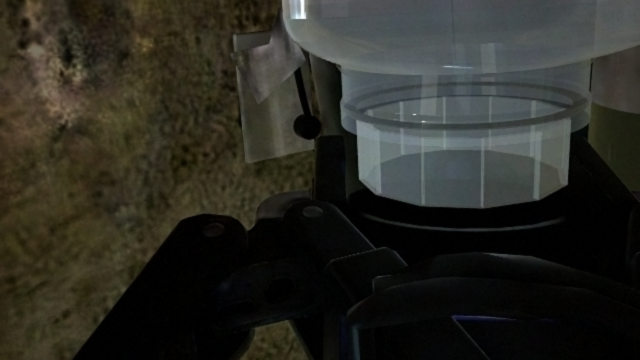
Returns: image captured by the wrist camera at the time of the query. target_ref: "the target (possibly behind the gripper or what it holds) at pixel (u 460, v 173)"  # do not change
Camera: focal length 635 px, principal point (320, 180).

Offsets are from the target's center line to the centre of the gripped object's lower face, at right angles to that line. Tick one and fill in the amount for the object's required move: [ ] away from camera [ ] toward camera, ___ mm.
Away from camera, 4.1 mm
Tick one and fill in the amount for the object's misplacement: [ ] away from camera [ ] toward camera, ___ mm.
Toward camera, 4.1 mm
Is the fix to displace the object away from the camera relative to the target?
Yes
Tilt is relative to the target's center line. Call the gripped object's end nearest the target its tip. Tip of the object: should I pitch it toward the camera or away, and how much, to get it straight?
Toward, 7°
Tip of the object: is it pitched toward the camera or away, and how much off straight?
Away, 7°
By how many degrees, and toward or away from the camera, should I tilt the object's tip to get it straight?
7 degrees, toward the camera.
